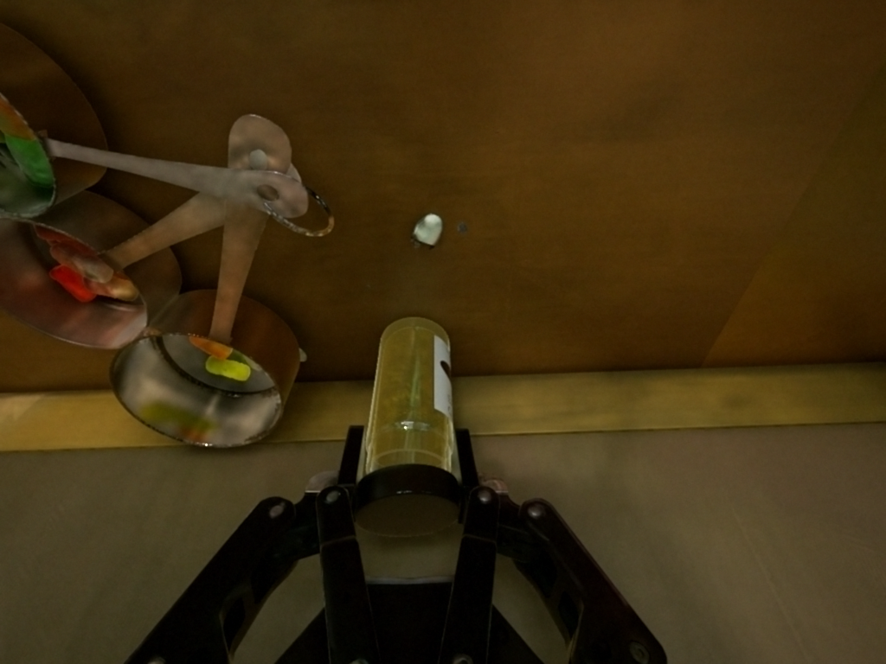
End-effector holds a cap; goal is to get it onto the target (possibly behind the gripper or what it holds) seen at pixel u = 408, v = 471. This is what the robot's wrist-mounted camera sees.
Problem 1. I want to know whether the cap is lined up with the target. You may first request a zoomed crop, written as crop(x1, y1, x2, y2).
crop(320, 390, 470, 540)
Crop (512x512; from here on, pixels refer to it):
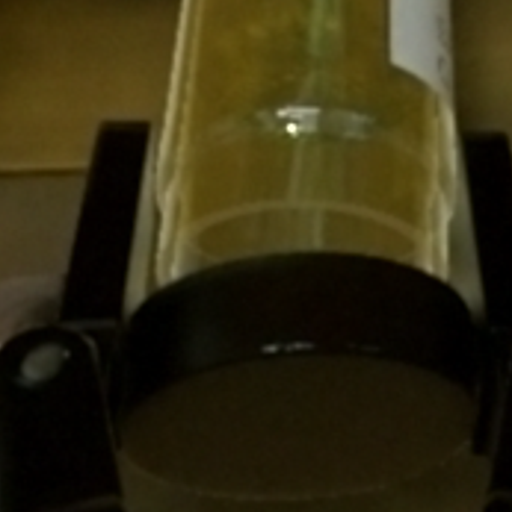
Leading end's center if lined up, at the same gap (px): (299, 344)
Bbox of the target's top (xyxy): [156, 198, 448, 346]
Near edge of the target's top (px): (306, 198)
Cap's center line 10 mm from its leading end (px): (300, 416)
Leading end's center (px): (299, 336)
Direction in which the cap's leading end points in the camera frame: [-0.08, -0.68, 0.73]
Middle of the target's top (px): (302, 277)
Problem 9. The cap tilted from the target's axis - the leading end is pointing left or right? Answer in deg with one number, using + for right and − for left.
-3.6
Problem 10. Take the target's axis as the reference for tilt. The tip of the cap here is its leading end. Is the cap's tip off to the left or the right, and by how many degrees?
The left, 3.6°
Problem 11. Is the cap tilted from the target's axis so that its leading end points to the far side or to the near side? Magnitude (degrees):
Near side, 1.2°
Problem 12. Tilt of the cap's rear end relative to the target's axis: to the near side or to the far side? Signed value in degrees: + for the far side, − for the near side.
+1.2
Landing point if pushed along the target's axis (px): (303, 269)
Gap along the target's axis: 9 mm
